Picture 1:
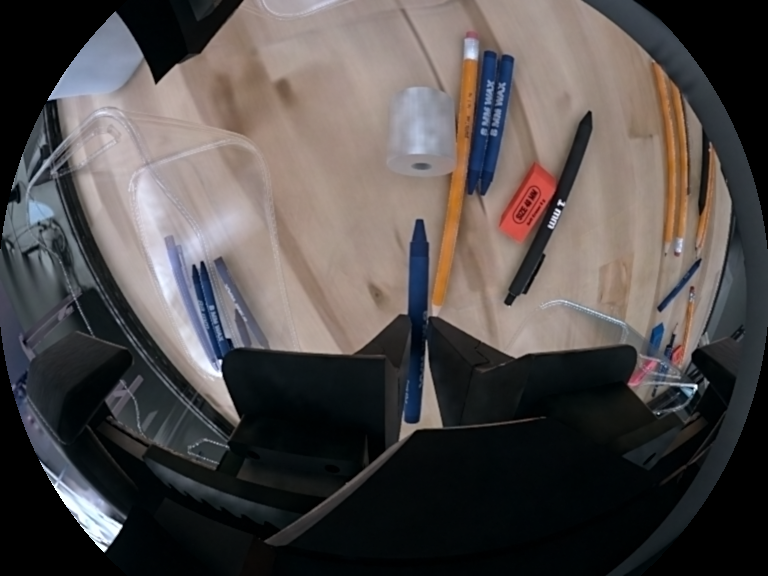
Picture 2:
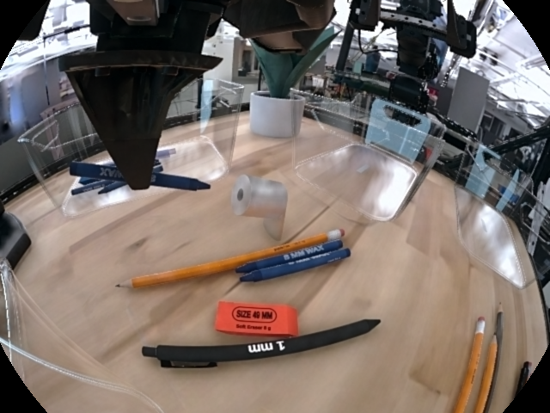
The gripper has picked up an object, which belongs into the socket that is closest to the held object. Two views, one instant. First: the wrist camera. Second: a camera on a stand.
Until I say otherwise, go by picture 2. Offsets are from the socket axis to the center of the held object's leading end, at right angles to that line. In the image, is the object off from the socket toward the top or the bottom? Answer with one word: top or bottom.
top
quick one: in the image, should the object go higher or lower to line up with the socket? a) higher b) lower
b
